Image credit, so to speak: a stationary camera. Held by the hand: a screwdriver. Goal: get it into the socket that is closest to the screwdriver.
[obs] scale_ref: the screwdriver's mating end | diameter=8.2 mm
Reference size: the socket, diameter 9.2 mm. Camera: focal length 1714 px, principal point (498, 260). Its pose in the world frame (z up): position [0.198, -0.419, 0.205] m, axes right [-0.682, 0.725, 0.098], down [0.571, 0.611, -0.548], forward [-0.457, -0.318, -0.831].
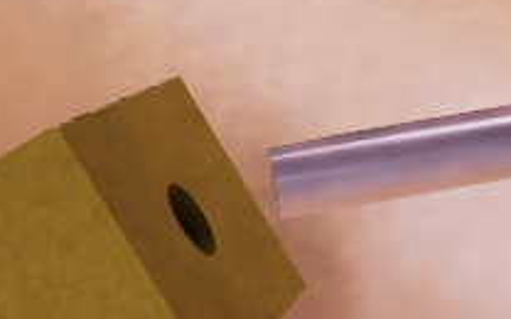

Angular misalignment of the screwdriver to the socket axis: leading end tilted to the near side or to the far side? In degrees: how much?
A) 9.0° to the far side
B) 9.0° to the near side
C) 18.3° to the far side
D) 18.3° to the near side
D
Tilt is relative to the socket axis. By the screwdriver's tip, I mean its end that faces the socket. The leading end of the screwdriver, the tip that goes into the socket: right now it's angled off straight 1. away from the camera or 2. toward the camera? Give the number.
2
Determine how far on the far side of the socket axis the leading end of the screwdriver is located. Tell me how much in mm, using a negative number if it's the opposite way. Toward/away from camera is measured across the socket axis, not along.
-3
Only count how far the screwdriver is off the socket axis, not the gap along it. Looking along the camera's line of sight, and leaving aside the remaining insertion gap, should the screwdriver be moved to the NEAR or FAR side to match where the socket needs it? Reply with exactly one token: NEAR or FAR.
FAR
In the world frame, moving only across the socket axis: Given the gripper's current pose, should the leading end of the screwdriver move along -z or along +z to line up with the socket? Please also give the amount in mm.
1 mm -z
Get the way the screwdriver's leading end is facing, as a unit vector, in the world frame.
[0.84, -0.54, -0.06]
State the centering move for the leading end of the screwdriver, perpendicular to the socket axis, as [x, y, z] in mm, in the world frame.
[-1.9, -1.9, -1.5]
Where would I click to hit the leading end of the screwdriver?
(273, 183)
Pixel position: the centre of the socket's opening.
(191, 219)
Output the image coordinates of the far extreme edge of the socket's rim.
(203, 212)
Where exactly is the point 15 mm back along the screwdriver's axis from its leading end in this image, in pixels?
(408, 159)
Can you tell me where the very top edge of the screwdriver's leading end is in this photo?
(267, 148)
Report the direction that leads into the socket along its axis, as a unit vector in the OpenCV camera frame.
[-0.86, 0.47, 0.18]
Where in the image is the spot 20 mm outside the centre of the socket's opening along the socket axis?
(343, 132)
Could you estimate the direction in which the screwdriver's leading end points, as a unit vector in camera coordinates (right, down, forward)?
[-0.97, 0.18, -0.16]
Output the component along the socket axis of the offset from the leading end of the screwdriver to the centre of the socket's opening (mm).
11
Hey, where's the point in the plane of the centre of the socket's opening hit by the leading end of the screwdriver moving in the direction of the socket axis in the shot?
(189, 231)
